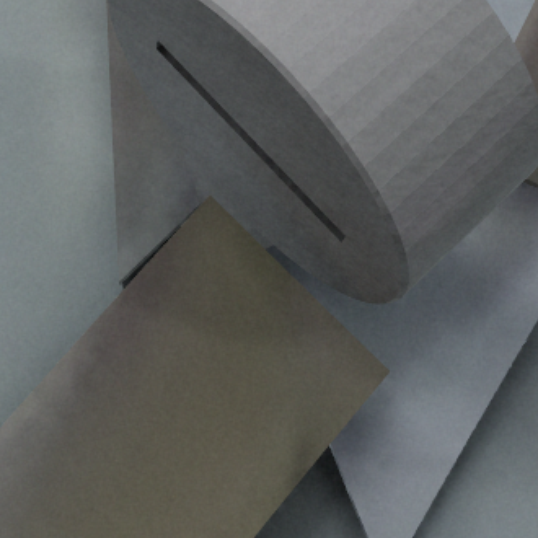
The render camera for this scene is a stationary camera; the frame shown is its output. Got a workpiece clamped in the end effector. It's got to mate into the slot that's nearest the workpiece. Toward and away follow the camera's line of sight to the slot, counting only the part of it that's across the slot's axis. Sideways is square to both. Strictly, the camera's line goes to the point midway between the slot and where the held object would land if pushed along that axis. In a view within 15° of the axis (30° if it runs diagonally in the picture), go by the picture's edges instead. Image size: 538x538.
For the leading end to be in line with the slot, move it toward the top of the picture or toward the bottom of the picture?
Up
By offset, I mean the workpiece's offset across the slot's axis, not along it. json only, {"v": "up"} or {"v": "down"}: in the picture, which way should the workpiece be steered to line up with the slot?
{"v": "up"}
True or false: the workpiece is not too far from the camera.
False
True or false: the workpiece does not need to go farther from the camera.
True
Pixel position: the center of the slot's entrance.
(248, 140)
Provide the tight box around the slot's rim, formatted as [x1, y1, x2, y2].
[156, 39, 345, 242]
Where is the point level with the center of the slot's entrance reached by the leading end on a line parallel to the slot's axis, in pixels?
(320, 262)
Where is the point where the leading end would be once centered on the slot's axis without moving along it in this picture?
(227, 158)
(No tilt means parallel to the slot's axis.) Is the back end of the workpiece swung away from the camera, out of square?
No
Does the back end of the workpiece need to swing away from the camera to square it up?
Yes
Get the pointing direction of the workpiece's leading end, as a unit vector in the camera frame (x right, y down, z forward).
[0.60, -0.64, 0.48]
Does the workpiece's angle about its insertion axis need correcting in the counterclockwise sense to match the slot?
Yes.
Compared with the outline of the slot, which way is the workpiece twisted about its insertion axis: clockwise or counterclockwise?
It's twisted clockwise.
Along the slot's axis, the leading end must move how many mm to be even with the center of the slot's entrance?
3.1 mm
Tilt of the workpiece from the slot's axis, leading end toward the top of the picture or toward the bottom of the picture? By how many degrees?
7° up
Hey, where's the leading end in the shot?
(301, 280)
